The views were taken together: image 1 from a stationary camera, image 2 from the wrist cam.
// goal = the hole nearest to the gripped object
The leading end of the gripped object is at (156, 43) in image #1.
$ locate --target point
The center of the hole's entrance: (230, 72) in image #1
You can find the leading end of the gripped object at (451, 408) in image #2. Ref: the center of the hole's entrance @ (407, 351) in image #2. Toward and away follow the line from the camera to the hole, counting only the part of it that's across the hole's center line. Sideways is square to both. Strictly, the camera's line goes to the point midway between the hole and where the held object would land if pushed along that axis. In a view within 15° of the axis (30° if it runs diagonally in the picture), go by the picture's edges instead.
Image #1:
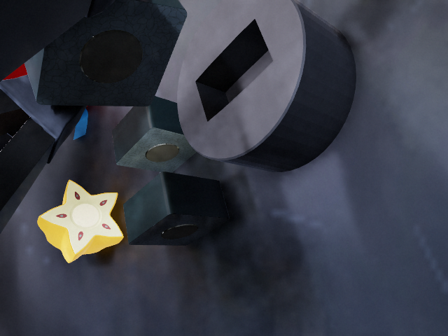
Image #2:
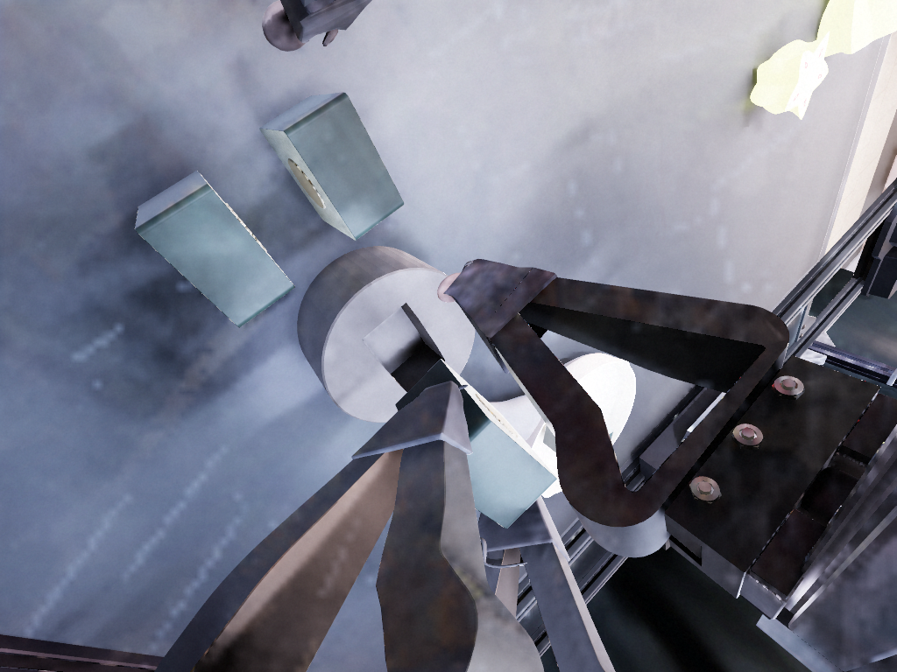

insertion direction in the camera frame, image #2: [-0.55, -0.41, 0.73]
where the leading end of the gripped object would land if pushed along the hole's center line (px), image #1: (236, 76)
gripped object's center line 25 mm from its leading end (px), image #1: (78, 33)
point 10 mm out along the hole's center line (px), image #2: (419, 362)

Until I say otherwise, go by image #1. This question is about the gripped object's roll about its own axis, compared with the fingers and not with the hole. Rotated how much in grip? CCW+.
+8°

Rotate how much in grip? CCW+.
-8°
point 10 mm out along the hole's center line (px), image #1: (211, 64)
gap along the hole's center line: 37.2 mm

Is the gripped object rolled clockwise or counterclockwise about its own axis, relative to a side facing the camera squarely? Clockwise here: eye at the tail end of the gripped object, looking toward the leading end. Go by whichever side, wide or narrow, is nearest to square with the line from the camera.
clockwise

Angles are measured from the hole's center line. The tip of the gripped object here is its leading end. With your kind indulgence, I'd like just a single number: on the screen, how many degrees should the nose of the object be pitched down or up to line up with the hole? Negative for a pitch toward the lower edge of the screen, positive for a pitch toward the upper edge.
-14°
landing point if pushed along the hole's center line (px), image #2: (402, 359)

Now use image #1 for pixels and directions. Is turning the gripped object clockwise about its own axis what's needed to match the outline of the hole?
yes
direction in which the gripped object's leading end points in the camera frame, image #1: [0.79, -0.08, 0.61]
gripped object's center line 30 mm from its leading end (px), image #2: (488, 463)
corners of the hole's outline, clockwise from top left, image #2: (360, 340), (407, 301), (446, 360), (407, 394)

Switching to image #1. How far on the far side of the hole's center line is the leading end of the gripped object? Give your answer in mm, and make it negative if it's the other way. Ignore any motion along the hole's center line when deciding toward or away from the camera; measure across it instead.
-4.3
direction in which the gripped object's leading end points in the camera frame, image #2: [-0.35, -0.36, 0.86]
